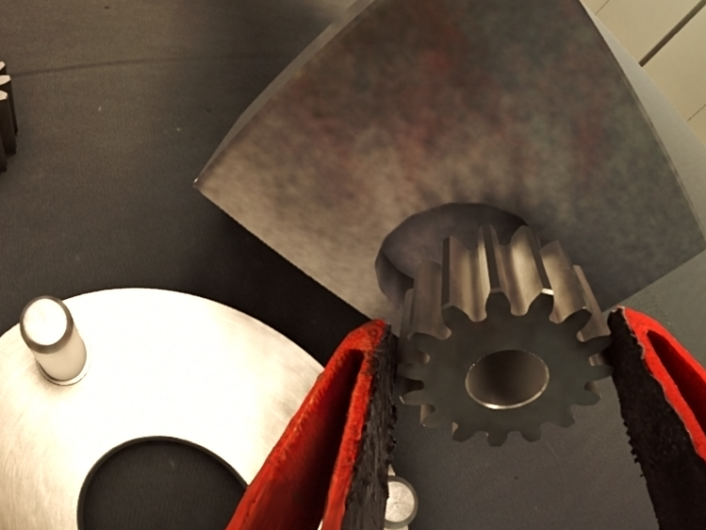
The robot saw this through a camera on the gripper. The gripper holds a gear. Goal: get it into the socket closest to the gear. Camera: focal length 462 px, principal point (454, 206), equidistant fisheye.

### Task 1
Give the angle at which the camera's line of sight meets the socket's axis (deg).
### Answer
44.5
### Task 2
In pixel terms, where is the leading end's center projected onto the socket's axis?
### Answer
(464, 310)
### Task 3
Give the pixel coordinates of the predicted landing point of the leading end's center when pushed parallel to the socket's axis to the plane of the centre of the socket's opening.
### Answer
(489, 265)
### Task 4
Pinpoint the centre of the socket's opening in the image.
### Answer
(460, 271)
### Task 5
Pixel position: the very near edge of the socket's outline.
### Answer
(447, 203)
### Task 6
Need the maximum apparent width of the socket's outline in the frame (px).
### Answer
169
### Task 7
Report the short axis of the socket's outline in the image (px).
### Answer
121
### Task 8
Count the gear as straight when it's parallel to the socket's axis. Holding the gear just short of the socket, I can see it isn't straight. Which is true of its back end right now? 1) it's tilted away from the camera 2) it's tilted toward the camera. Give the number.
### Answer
2
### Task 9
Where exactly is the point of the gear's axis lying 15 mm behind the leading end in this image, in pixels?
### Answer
(502, 346)
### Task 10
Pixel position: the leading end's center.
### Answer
(496, 304)
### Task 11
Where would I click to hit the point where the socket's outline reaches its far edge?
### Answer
(469, 323)
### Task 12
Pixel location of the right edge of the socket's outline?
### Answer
(543, 257)
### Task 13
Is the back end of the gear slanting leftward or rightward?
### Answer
It slants leftward.
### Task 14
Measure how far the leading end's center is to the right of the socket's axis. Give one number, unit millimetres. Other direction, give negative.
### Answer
8
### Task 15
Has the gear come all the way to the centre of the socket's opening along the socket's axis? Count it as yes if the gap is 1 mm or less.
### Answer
No
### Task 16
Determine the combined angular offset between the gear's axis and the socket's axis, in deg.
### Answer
13.7
